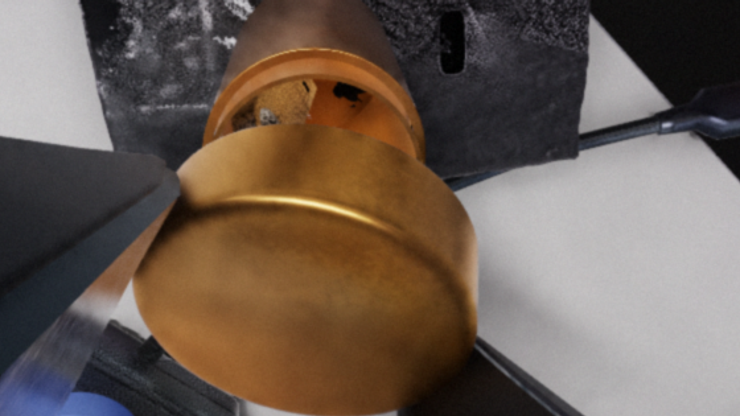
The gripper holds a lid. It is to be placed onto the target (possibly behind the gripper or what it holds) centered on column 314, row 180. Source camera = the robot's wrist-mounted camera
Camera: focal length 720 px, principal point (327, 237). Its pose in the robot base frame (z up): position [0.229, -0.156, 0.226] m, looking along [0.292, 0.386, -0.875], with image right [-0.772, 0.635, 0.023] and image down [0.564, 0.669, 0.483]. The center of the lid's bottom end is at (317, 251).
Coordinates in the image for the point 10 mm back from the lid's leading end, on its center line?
(299, 326)
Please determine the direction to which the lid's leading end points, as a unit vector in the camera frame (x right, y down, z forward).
[0.16, -0.71, 0.69]
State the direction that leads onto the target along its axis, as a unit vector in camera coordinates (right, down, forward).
[-0.02, -0.48, 0.88]
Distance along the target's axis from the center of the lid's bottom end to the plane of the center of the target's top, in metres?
0.027 m
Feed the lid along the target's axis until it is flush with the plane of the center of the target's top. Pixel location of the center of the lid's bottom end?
(315, 154)
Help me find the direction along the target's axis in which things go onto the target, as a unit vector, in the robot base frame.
[0.00, 0.00, -1.00]
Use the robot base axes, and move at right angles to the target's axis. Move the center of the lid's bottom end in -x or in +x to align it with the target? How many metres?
+x, 0.002 m
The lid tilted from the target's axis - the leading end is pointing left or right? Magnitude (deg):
Right, 10.5°
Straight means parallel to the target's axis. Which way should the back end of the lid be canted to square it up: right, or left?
It should be canted right.
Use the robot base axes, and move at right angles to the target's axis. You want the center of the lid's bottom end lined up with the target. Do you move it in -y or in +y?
+y
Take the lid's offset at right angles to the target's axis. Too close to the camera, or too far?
Too close.
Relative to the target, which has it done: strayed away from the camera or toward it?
toward
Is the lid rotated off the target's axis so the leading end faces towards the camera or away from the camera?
Towards
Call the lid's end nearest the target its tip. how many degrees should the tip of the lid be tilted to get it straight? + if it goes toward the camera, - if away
-16.7°
